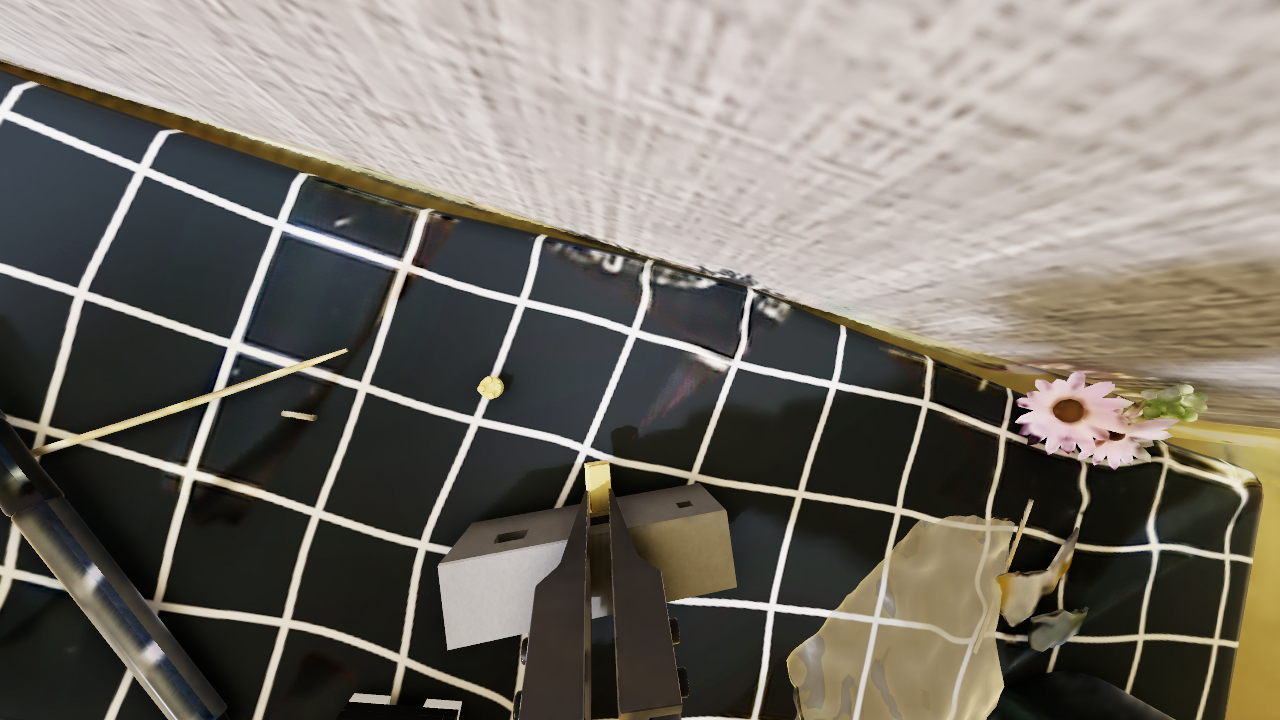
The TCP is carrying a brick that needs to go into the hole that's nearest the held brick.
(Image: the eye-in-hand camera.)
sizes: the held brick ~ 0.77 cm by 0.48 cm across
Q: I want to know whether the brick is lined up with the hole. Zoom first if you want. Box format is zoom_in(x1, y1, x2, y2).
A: zoom_in(550, 440, 650, 540)
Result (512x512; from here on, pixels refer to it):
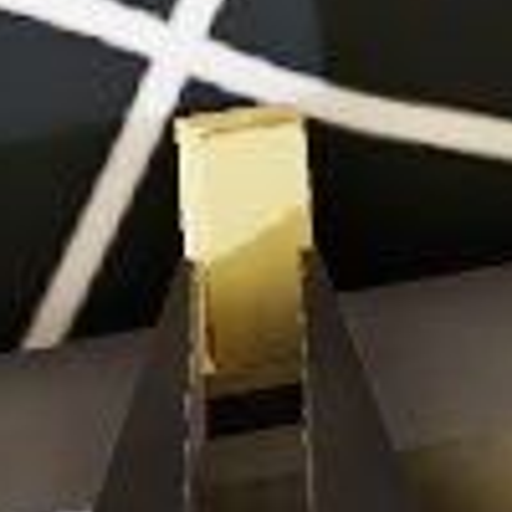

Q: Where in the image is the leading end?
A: x=257, y=358

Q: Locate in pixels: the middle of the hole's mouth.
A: x=258, y=409

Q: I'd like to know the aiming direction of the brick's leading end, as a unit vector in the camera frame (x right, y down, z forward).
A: [0.07, 1.00, -0.05]

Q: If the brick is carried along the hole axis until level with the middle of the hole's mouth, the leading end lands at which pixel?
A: x=261, y=384

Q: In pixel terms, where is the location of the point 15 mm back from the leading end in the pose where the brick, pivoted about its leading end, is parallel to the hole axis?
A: x=228, y=127

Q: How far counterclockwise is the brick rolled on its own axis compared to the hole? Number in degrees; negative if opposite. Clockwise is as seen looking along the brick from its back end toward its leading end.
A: 14

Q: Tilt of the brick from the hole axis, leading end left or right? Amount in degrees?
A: left, 4°

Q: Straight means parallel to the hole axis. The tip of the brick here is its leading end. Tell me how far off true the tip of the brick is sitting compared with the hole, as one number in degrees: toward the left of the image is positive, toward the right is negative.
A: 4°

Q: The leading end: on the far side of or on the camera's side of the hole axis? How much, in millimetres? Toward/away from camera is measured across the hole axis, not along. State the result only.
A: far side, 4 mm

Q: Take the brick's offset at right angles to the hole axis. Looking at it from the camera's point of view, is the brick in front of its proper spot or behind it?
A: behind

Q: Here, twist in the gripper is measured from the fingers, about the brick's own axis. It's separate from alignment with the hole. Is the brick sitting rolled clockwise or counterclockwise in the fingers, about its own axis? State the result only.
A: counterclockwise
